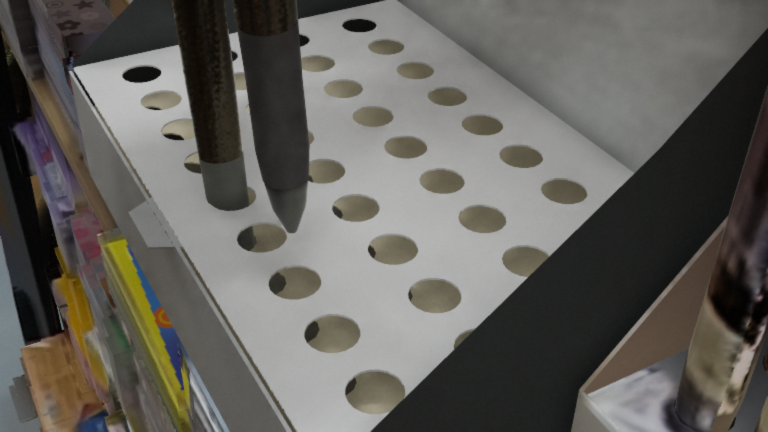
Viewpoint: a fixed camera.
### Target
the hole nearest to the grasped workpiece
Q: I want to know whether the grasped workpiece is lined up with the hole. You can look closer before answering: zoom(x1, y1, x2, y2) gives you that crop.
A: zoom(170, 70, 450, 350)
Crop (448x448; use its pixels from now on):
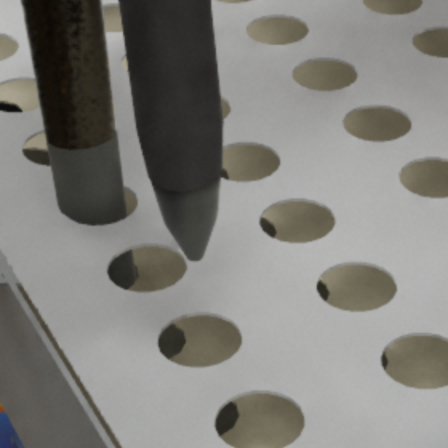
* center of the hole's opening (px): (199, 339)
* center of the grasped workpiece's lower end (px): (195, 255)
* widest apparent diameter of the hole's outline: 84 px
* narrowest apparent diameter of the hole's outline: 54 px
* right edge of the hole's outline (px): (242, 337)
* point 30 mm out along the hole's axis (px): (190, 162)
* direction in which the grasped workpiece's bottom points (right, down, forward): [0.02, 0.75, 0.66]
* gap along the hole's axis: 16.9 mm
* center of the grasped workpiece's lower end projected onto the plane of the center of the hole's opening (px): (200, 351)
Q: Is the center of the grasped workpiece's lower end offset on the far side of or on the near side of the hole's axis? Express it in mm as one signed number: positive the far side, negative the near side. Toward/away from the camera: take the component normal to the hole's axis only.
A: -2.7
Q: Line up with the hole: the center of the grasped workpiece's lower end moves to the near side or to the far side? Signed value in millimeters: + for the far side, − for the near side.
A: 2.7
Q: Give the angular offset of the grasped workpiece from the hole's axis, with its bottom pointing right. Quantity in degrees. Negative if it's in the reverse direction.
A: 2.7
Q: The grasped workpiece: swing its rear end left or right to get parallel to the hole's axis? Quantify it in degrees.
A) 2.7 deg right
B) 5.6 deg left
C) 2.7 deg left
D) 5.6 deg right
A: A
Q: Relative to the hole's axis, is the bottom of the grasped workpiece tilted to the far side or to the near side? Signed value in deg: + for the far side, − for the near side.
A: 4.6
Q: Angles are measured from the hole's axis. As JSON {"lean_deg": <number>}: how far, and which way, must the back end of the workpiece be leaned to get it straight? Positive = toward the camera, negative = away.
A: {"lean_deg": -4.6}
